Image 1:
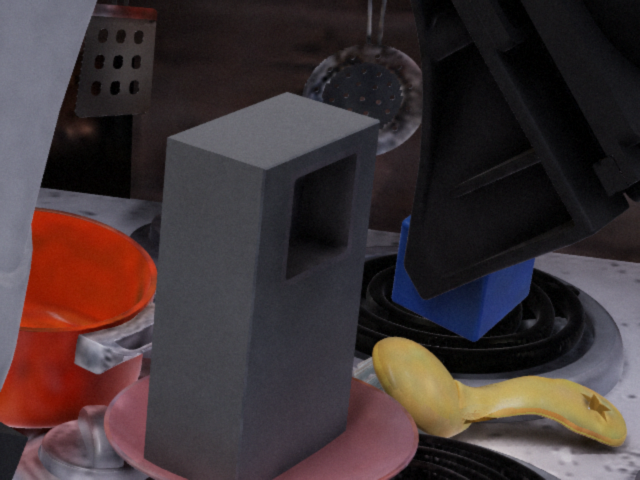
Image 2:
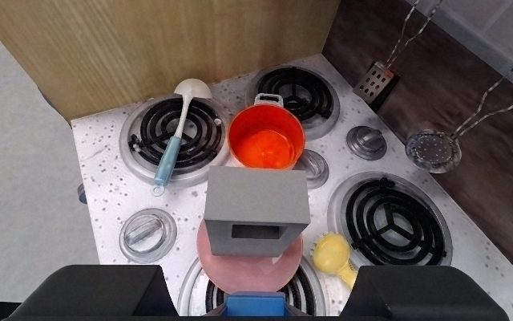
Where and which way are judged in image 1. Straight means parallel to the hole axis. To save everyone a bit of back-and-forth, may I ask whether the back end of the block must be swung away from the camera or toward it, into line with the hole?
Toward

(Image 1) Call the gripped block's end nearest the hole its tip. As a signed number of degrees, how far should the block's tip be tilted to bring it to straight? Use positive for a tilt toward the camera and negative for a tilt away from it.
-4°

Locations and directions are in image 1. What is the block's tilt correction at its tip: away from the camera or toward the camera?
The tip needs 4° away from the camera.

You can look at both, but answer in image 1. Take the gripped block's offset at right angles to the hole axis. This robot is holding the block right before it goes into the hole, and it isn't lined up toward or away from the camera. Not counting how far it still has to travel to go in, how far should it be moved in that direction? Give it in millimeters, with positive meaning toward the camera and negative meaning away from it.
-1.6 mm

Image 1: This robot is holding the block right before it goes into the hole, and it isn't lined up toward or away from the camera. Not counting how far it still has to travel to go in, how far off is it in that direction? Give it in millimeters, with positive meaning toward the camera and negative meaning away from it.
+1.6 mm

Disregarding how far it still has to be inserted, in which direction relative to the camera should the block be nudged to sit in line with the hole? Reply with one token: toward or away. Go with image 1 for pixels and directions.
away

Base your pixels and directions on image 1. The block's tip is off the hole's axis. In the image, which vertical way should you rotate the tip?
Down

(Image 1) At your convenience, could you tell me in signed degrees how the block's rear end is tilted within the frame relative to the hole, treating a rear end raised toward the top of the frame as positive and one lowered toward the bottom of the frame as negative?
-7°

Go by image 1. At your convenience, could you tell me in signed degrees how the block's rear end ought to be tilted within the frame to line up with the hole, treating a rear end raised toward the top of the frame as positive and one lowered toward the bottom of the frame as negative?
+7°

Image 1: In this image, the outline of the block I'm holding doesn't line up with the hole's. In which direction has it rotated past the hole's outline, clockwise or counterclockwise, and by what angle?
Counterclockwise, 12°.

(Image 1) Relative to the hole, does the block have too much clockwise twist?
No.

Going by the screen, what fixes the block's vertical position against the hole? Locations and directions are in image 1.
Bring it lower

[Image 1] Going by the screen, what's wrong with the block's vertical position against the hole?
It's high
